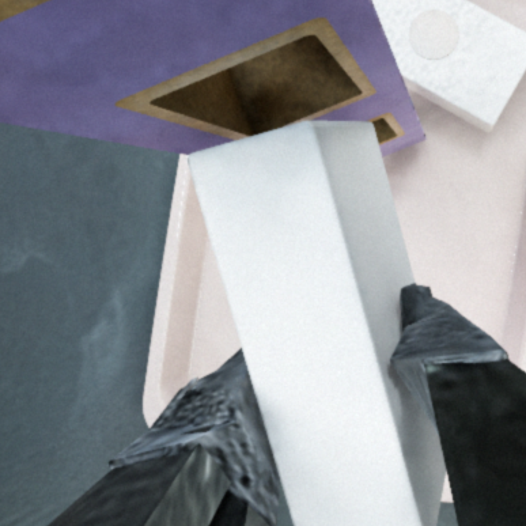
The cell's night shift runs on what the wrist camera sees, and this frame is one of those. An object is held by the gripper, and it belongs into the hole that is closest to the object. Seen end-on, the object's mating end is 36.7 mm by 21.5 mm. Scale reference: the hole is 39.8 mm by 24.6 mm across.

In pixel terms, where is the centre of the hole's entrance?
(277, 97)
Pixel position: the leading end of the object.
(293, 134)
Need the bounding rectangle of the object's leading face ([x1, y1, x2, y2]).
[181, 118, 373, 155]
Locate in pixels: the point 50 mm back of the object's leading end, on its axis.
(364, 391)
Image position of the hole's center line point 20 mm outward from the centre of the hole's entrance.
(319, 206)
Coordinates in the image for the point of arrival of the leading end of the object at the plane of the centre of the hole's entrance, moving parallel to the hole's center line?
(282, 107)
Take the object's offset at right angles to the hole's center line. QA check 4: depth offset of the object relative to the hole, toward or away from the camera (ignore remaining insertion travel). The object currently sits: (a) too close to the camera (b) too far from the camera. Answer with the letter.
b
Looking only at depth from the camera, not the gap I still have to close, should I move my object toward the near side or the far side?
Toward the near side.
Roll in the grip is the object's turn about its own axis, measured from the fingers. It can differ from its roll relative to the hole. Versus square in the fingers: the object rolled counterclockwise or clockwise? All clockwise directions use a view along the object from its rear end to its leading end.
counterclockwise
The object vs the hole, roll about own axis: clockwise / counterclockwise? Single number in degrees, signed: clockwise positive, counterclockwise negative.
-8
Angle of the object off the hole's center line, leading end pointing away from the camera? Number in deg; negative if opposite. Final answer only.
-8
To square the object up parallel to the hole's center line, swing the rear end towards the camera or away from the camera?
towards
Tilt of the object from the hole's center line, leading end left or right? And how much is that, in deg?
right, 5 degrees
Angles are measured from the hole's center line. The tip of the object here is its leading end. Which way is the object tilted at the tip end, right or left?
Right
